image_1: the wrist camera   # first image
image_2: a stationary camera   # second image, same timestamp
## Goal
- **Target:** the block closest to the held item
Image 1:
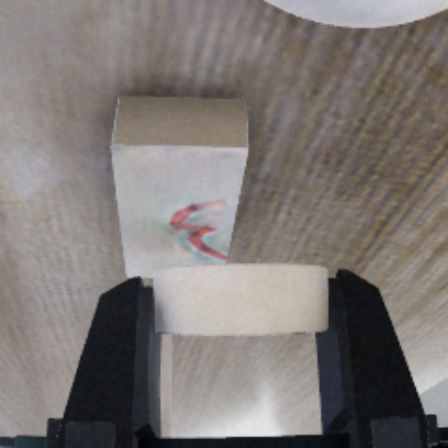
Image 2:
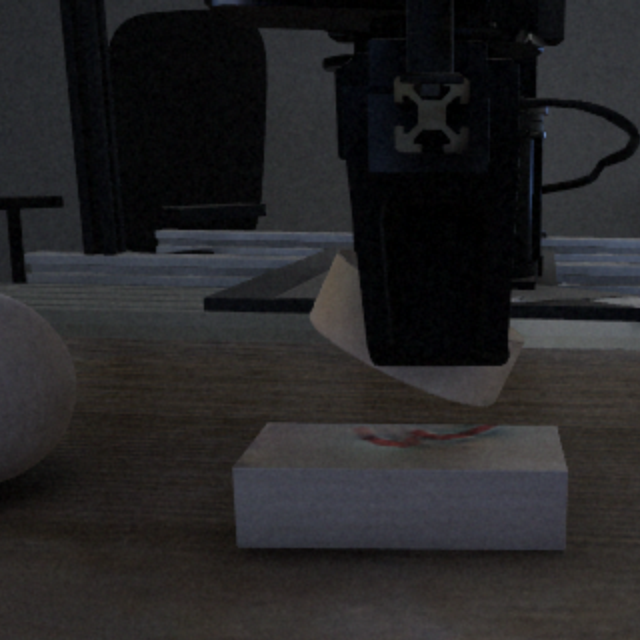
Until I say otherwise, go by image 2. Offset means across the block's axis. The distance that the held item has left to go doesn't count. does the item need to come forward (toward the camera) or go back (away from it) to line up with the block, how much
forward, 16 mm
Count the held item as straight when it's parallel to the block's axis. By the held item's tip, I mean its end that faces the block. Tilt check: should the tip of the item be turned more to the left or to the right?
right
